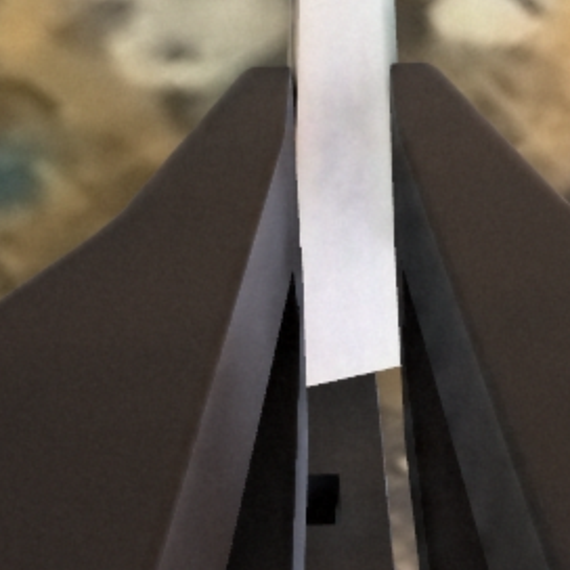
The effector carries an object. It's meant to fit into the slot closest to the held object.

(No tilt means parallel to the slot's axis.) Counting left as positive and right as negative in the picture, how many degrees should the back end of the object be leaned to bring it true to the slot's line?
-5°
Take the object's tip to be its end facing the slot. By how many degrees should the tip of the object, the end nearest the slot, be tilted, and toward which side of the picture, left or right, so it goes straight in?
5° to the left
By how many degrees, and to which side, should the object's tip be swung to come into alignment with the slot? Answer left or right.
5 degrees, left
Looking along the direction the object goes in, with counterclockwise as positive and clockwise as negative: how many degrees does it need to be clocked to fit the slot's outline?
-15°
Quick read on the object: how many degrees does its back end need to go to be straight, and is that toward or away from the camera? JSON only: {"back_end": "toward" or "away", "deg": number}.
{"back_end": "toward", "deg": 13}
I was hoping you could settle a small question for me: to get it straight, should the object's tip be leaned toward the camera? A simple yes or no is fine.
No
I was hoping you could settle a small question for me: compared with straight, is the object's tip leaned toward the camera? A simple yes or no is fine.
Yes
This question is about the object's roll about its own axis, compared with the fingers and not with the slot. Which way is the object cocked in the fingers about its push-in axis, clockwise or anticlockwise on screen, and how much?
anticlockwise, 17°
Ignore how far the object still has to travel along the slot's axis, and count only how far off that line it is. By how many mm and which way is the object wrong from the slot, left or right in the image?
5.8 mm right
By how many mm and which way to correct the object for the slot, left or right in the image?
5.8 mm left
